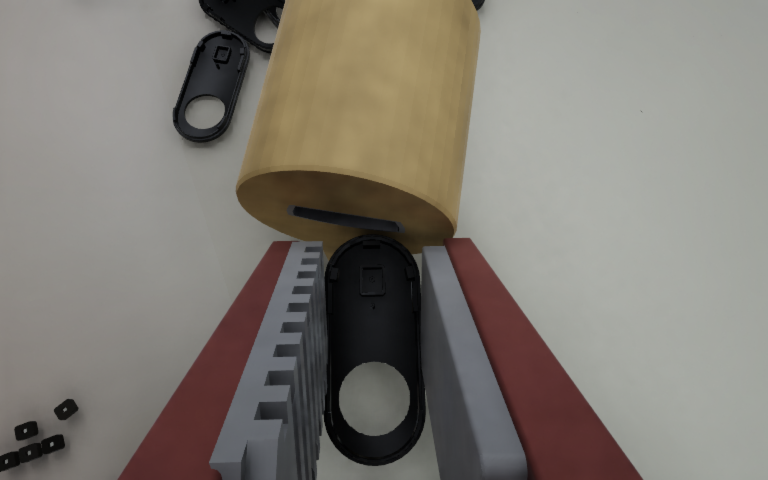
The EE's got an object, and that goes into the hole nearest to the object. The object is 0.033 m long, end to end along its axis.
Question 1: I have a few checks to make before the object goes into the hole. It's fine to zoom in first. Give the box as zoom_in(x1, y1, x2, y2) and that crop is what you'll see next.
zoom_in(150, 110, 520, 480)
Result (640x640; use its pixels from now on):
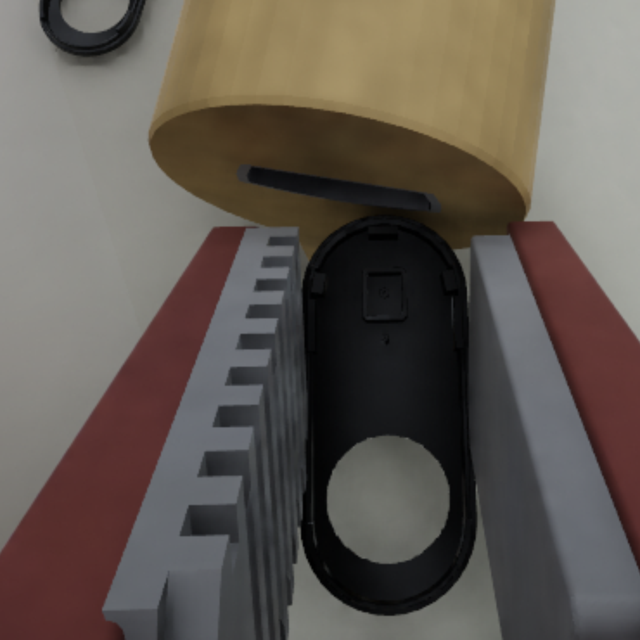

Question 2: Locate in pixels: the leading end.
x=383, y=214

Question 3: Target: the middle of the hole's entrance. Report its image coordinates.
x=338, y=190

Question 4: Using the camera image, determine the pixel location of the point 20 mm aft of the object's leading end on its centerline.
x=387, y=449

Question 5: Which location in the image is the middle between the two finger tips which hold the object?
x=385, y=337

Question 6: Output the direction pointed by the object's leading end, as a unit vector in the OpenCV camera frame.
[-0.02, -0.97, 0.26]

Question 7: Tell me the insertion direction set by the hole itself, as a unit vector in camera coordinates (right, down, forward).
[0.16, -0.94, 0.31]

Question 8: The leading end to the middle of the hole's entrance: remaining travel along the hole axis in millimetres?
0.2 mm

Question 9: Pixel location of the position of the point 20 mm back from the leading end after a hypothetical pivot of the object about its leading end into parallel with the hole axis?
x=342, y=445

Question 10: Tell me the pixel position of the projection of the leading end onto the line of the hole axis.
x=338, y=193

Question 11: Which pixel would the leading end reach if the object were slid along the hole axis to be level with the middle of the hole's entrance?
x=383, y=212

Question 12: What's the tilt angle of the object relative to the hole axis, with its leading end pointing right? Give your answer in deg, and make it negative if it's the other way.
-11

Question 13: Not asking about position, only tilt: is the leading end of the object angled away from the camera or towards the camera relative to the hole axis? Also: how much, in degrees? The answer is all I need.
2 degrees towards

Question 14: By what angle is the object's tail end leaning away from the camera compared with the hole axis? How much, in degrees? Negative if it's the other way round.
2

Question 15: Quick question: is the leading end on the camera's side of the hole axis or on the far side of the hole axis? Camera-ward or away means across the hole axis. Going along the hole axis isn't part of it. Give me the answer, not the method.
far side

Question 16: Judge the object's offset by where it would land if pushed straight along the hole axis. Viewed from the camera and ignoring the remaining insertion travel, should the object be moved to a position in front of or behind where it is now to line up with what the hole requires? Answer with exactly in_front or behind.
in_front
